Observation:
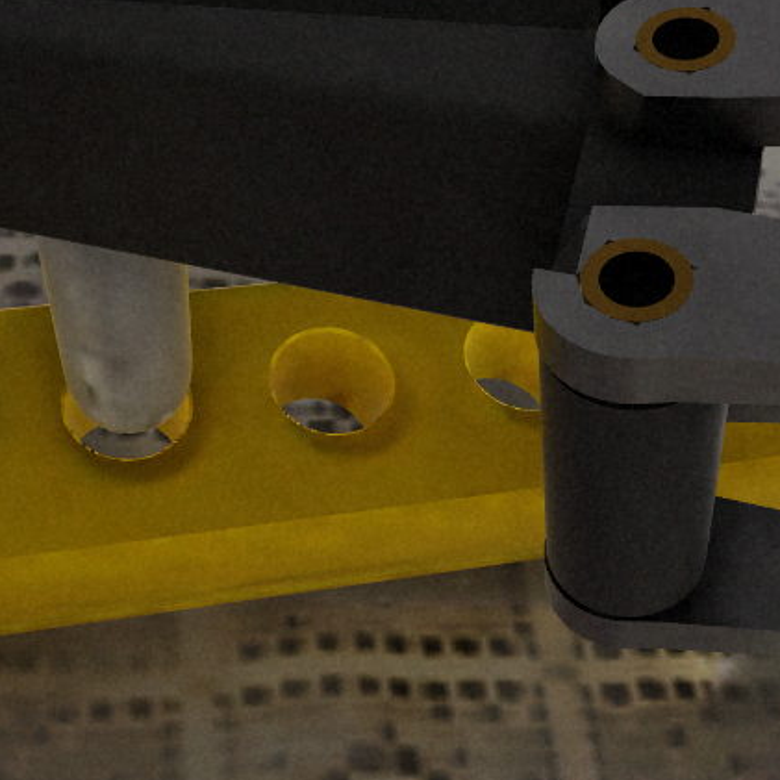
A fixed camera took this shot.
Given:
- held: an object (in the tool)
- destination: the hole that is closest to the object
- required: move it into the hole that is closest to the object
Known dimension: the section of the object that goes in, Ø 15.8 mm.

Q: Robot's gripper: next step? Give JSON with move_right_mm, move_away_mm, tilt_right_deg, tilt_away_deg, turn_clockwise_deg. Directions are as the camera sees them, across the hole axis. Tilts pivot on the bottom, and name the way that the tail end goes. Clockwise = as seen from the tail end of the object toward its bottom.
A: {"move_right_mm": -0.6, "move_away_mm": -0.2, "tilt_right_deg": 5, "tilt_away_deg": -2, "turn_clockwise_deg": 0}
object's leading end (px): (132, 396)
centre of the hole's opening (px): (127, 403)
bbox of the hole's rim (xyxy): [64, 351, 189, 457]
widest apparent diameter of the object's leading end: 104 px
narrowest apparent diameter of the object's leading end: 84 px
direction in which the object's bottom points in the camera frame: [-0.02, 0.57, 0.82]
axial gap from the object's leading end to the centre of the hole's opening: 0.001 m
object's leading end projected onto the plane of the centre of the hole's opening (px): (131, 401)
